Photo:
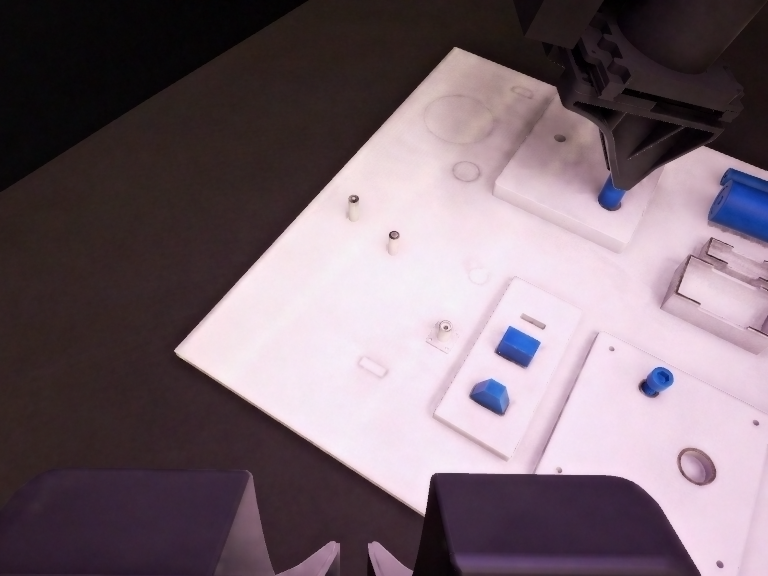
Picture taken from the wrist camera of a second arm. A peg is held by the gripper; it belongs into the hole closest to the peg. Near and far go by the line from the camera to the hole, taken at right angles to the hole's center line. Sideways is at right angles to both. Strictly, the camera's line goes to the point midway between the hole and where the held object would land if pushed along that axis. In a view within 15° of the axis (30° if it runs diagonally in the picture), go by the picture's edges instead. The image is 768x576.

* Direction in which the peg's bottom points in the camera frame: [-0.04, 0.54, 0.84]
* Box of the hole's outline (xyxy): [598, 193, 621, 210]
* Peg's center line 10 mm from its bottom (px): (613, 190)
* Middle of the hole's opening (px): (609, 202)
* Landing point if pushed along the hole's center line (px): (607, 201)
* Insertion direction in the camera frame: [-0.04, 0.54, 0.84]

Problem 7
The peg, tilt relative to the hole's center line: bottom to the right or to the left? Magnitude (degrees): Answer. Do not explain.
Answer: 0°
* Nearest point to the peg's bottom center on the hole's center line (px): (610, 200)
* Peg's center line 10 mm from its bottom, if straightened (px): (613, 190)
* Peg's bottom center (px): (608, 200)

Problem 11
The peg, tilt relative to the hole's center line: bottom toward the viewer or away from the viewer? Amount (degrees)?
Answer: 0°
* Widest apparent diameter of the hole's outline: 24 px
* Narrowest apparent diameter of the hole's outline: 16 px

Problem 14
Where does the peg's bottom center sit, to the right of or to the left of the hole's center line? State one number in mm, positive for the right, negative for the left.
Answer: -1.6
